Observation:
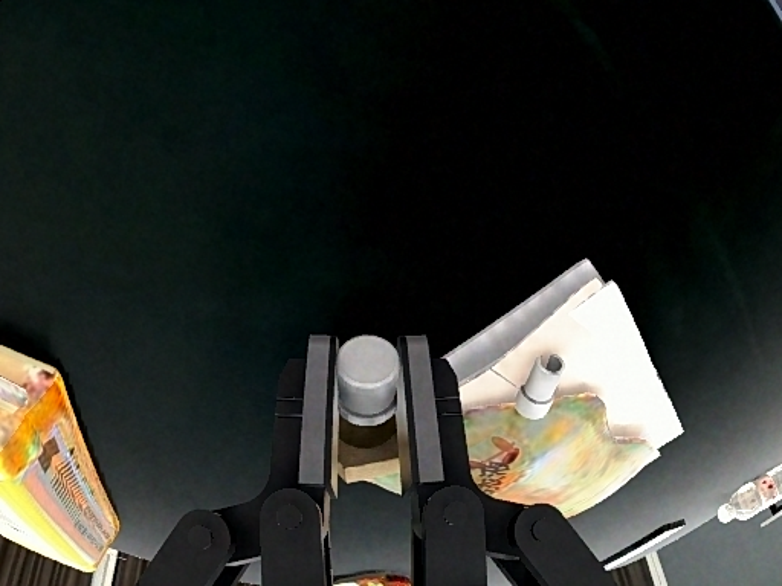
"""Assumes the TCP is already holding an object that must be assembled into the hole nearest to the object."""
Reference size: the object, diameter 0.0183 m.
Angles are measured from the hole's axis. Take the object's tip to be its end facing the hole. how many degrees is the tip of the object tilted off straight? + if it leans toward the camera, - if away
+6°

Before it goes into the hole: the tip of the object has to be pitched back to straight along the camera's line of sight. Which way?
Away from the lens
